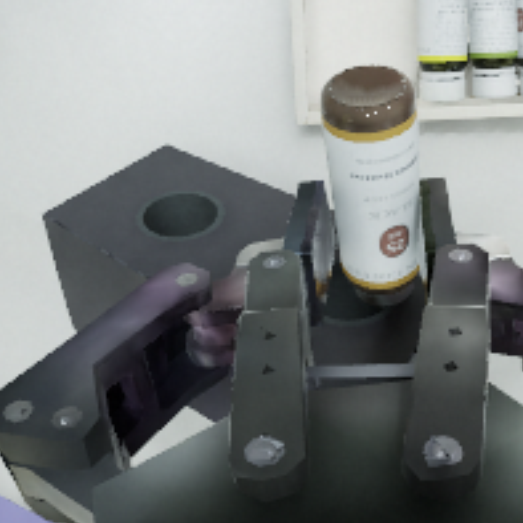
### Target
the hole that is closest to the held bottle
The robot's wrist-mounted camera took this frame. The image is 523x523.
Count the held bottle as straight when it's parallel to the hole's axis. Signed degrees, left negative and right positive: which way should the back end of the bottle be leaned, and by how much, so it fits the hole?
+5°
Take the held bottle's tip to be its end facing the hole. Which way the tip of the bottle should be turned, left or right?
It should be turned to the left.
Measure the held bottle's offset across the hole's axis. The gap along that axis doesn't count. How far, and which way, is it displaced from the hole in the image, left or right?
11 mm right
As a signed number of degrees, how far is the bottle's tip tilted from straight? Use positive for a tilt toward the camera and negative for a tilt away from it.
-8°
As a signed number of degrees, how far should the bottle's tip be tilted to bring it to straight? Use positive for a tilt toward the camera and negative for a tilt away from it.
+8°
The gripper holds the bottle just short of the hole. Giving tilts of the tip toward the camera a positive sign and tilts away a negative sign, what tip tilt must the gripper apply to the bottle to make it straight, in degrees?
+8°
